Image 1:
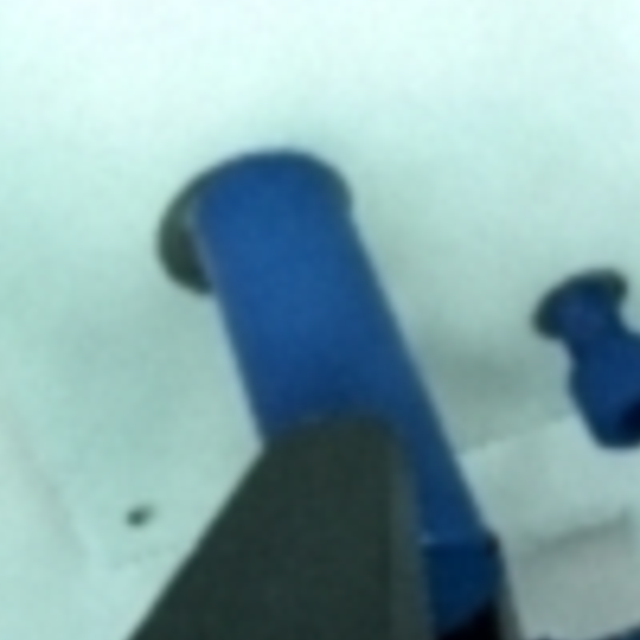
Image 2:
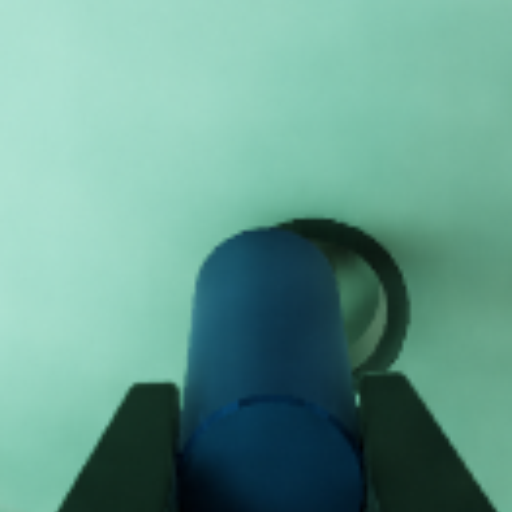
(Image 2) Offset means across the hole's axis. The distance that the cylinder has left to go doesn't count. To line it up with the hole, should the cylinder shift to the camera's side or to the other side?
the other side
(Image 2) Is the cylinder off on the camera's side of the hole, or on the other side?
the camera's side
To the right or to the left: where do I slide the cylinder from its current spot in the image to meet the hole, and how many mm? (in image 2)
To the right, 4.8 mm
